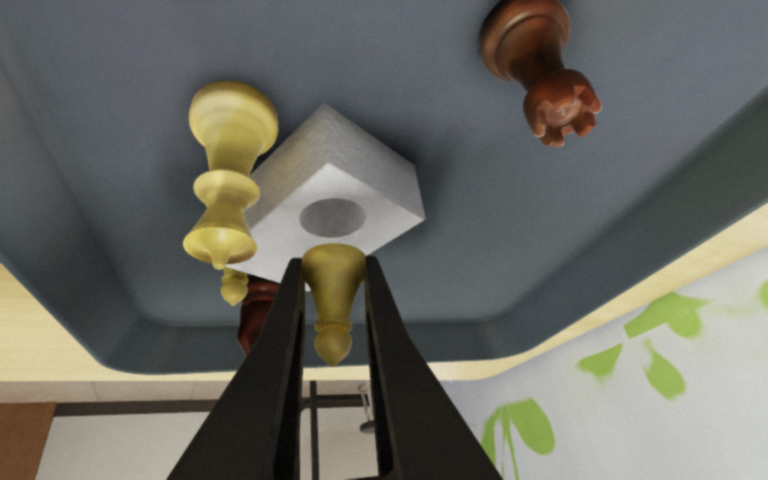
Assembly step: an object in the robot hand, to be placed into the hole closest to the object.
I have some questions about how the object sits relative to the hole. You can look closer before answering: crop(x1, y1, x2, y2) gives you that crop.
crop(170, 150, 450, 430)
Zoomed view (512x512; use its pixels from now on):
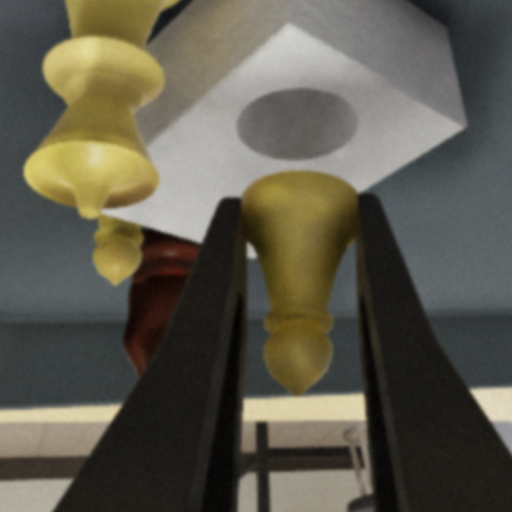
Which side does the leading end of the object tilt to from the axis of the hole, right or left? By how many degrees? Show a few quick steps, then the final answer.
Leading end at (301, 201)
30 mm back along its center line: (298, 367)
If it were straight, that would be at (311, 367)
The difference has a component of 13.8 px left
At about 6.5 px/mm, that's 13.8 / 6.5 = 2.1 mm
Its rear end leans asin(2.1 / 30) = 4° that way, so its leading end points right
Answer: Right, 4 degrees
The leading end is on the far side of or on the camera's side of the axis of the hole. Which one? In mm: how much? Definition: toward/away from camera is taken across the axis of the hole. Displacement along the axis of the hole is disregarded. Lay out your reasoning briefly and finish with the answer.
Leading end at (301, 201), hole at (298, 126)
Gap along the axis ≈ 16.6 mm
Pushed straight in, it lands at (296, 126)
Its miss has a component of 0.5 px towards the camera
Scale that way ≈ 3.13 px/mm
Offset = 0.5 / 3.13 = 0.2 mm
Answer: Camera's side, 0.2 mm
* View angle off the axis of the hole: 54 degrees
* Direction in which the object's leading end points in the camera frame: [-0.05, -0.83, 0.56]
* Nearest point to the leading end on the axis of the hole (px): (303, 202)
